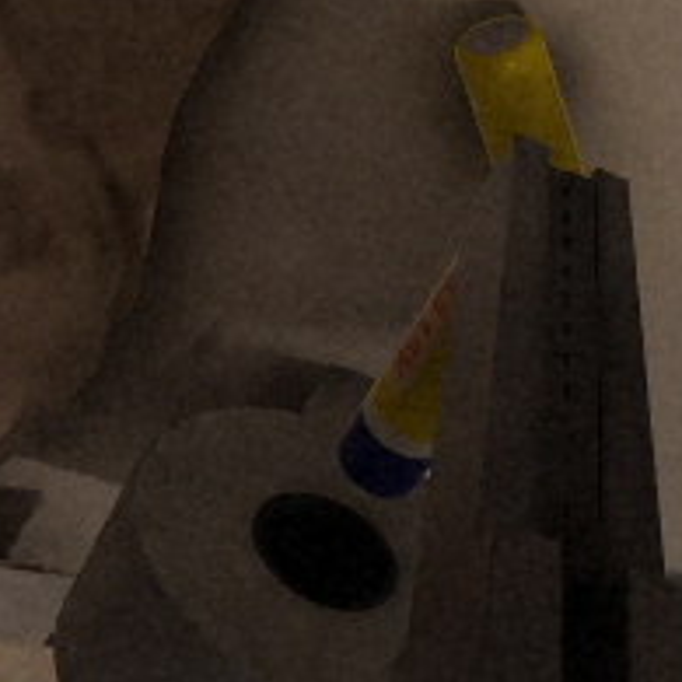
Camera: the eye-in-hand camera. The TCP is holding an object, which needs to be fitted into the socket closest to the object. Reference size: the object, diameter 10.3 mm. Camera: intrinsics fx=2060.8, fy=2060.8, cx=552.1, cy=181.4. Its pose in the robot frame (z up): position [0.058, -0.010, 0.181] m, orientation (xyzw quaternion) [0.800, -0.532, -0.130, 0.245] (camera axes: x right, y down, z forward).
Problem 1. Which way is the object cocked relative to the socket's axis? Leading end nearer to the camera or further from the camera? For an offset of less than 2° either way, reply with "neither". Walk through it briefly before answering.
If it were straight, the object would be seen about 54° from end-on
It's seen about 50° from end-on
Its rear end leans 54 - 50 = 4° nearer to the camera, so its leading end points further from the camera
Answer: further
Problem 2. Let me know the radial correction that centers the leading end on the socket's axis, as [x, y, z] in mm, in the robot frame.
[0.0, 0.5, 1.9]
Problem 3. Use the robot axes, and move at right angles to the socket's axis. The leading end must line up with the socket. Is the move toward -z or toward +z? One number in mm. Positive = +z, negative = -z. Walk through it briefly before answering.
Move to the right ≈ 0.2 mm, along [-0.07, -0.95, 0.32]
Move further from the camera ≈ -2.0 mm, along [-0.02, -0.32, -0.95]
z: 0.2 × 0.32 + -2.0 × -0.95 = 2.0 mm
Answer: 2.0
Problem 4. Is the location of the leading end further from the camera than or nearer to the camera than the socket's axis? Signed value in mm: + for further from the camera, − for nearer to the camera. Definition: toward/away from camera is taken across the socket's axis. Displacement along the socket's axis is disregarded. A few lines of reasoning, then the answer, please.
Leading end at [370, 474], socket at [325, 550]
Gap along the axis ≈ 10.9 mm
Pushed straight in, it lands at [330, 540]
Its miss has a component of 10.8 px further from the camera
Scale that way ≈ 5.5 px/mm
Offset = 10.8 / 5.5 = 2.0 mm
Answer: 2.0
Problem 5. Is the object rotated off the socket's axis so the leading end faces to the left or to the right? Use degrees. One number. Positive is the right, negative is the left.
-2
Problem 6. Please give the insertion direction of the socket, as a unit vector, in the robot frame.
[-1.00, 0.07, 0.00]
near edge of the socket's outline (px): [302, 589]
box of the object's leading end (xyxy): [333, 443, 406, 506]
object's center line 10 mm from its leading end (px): [408, 416]
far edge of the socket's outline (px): [348, 513]
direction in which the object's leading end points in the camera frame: [-0.47, 0.72, 0.51]
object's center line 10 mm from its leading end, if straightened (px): [408, 411]
